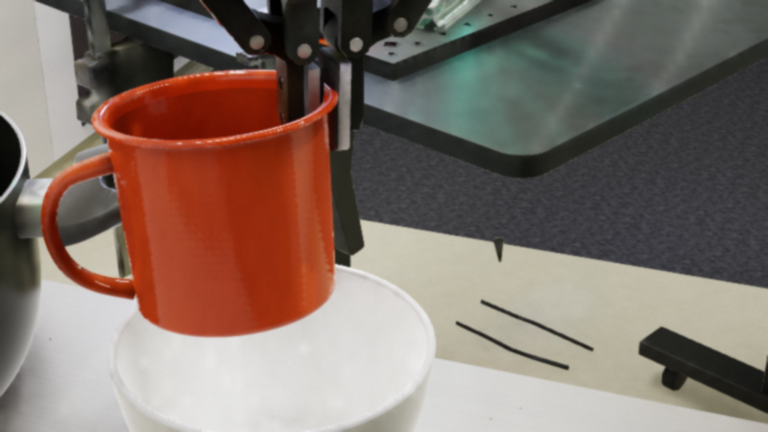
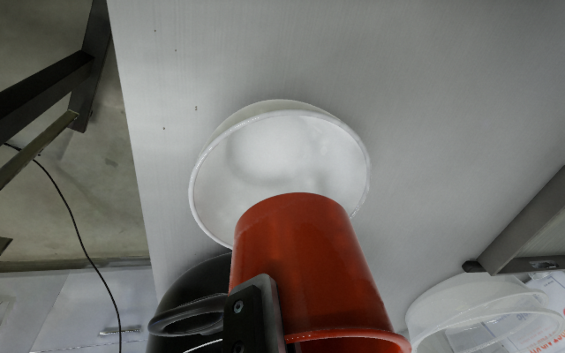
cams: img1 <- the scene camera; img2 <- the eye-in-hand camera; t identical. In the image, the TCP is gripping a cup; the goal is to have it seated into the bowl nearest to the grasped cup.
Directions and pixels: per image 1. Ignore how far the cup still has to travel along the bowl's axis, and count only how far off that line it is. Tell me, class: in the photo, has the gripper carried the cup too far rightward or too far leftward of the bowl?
It has carried it too far leftward.
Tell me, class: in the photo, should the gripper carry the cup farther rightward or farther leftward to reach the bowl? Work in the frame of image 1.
It should carry it farther rightward.
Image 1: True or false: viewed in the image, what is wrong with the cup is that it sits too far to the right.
False
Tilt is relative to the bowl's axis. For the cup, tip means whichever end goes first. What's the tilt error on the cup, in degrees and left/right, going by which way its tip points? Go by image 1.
3° right
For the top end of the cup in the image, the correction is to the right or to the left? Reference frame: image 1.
right
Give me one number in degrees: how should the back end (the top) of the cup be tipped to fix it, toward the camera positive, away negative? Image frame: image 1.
+6°
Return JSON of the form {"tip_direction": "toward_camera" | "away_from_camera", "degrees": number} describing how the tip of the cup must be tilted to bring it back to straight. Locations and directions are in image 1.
{"tip_direction": "away_from_camera", "degrees": 6}
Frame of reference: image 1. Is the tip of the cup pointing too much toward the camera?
Yes
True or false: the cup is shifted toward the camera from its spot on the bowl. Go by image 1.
False
